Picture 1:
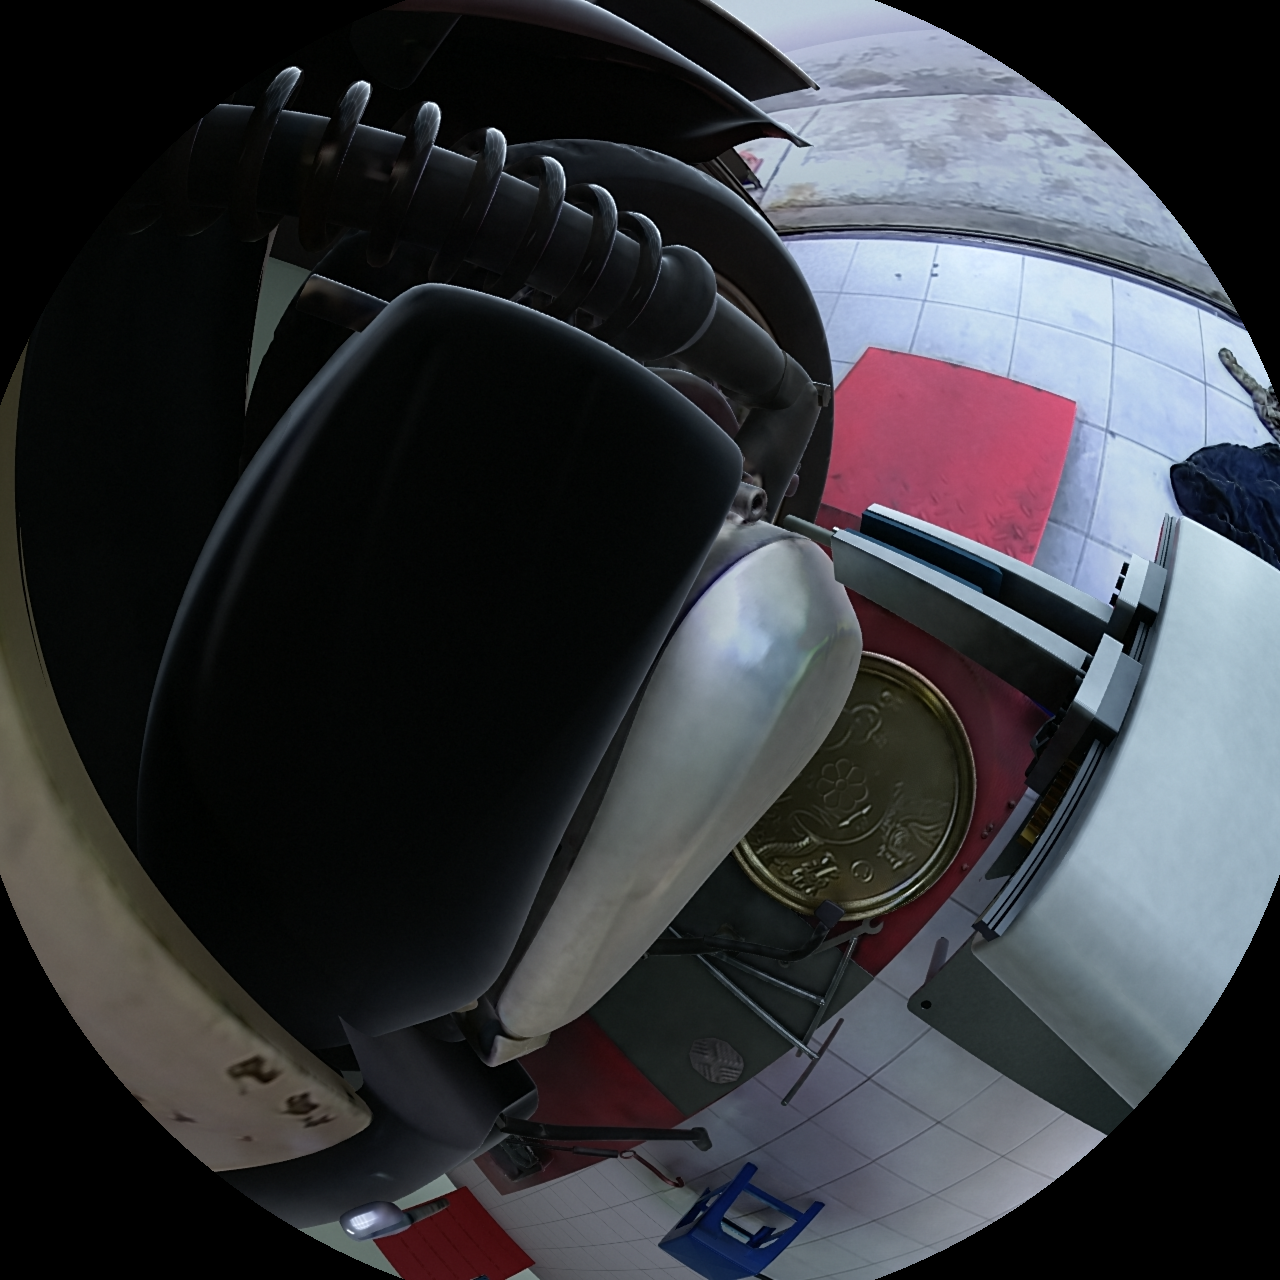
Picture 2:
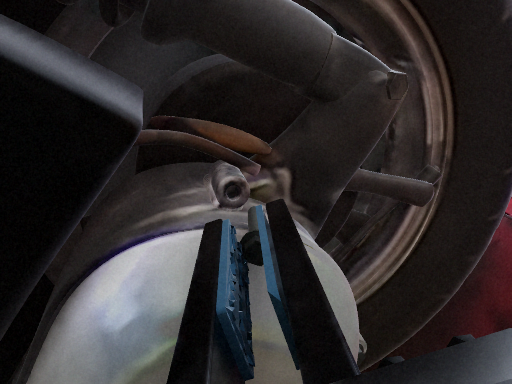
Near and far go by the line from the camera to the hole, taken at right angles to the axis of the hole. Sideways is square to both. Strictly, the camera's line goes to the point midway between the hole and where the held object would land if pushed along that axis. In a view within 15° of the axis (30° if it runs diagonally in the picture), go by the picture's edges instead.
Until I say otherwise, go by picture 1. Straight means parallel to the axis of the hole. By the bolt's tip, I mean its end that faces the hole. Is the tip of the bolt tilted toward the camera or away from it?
away
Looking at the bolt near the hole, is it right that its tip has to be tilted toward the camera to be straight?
Yes
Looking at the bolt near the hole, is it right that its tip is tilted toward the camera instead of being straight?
No
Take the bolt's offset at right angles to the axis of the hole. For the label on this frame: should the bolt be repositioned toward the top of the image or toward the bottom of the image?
Top
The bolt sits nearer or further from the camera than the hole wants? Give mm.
Further, 8.4 mm.
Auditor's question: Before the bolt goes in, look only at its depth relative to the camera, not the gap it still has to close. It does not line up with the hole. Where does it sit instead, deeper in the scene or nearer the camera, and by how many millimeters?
Deeper in the scene, 8.4 mm
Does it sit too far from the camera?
Yes.
